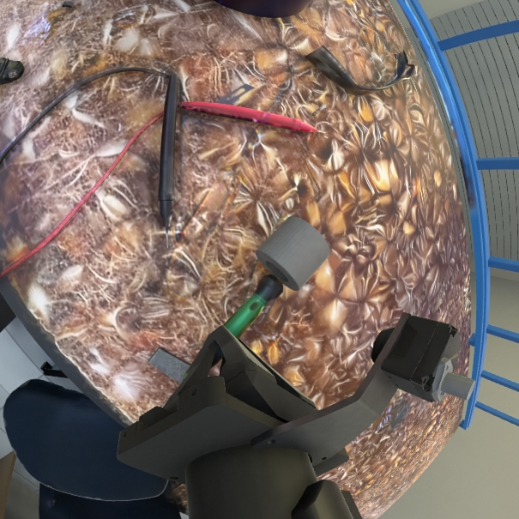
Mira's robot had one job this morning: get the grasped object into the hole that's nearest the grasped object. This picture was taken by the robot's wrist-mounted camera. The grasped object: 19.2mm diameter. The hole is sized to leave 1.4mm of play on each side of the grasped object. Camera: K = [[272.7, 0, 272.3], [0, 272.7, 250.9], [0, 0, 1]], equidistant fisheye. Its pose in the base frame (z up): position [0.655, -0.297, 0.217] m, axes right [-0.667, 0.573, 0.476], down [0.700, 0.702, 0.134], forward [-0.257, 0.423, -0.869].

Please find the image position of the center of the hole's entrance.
[276, 271]

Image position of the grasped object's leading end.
[276, 280]

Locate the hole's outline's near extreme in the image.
[278, 268]

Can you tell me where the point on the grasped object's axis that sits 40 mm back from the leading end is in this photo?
[240, 320]

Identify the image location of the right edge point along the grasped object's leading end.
[284, 287]

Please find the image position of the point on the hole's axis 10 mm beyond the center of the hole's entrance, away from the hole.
[267, 281]

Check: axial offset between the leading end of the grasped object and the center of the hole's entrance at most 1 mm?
no

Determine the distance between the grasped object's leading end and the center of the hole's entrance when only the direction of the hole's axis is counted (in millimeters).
4.3 mm

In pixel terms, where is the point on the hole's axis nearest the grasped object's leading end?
[272, 275]

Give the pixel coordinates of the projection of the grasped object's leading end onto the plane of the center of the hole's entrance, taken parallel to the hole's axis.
[280, 275]

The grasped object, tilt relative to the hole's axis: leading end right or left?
left

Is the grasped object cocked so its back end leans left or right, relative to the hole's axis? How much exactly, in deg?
right, 2°

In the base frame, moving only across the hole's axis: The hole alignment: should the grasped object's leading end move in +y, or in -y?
-y

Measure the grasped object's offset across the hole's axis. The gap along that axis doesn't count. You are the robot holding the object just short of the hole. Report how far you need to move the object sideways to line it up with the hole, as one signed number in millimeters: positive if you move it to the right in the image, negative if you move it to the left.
-4.2 mm

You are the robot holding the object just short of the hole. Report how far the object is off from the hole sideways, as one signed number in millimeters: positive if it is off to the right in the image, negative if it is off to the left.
+4.2 mm

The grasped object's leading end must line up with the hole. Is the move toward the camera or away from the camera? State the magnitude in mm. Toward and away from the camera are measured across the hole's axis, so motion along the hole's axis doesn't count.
Can't tell exactly from this view: probably between 7.0 mm toward and 8.0 mm away. I'd look again from closer, or from another side.

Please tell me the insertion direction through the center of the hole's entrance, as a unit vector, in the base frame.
[-1.00, 0.00, 0.00]

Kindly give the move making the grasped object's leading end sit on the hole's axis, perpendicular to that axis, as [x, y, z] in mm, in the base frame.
[0.0, -5.1, 0.5]

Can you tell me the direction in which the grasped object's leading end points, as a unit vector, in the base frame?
[-1.00, -0.01, -0.03]

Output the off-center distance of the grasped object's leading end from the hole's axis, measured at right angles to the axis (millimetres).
5.1 mm
